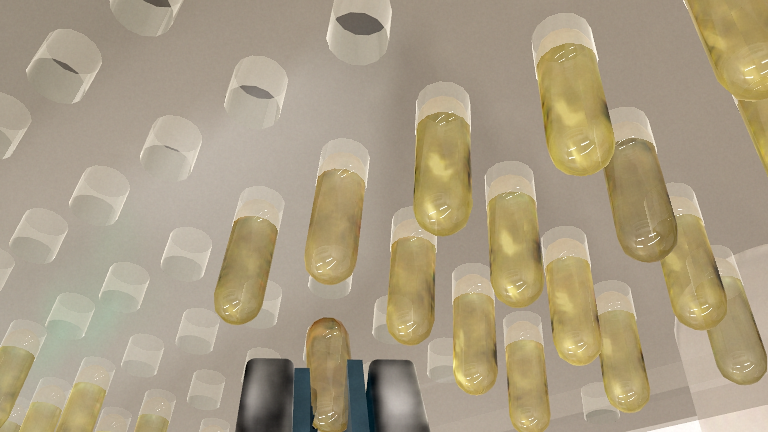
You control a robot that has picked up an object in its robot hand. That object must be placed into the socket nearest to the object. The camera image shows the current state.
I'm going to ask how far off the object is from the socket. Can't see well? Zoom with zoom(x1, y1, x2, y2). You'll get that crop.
zoom(190, 162, 460, 432)
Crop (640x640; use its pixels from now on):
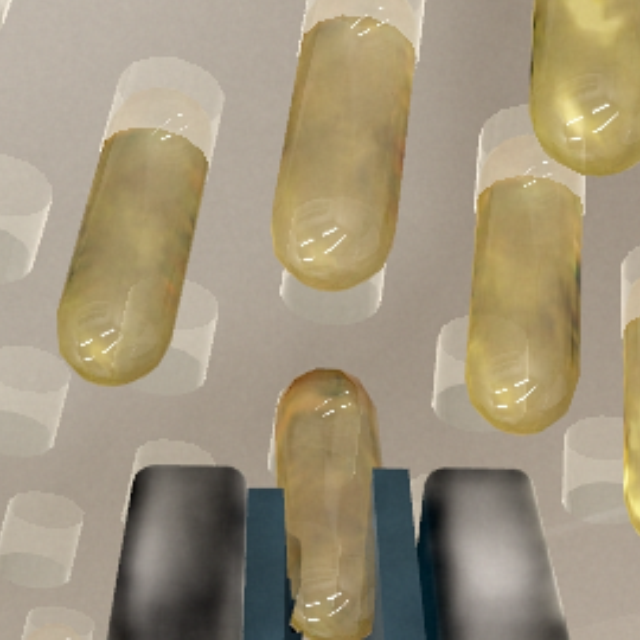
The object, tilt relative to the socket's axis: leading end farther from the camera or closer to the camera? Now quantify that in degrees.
18° farther
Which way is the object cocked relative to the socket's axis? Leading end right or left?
left
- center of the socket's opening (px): (330, 296)
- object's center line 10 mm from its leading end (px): (331, 500)
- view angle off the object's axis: 40°
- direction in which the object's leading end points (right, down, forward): [-0.11, -0.52, 0.85]
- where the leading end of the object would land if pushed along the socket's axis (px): (333, 315)
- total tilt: 20°
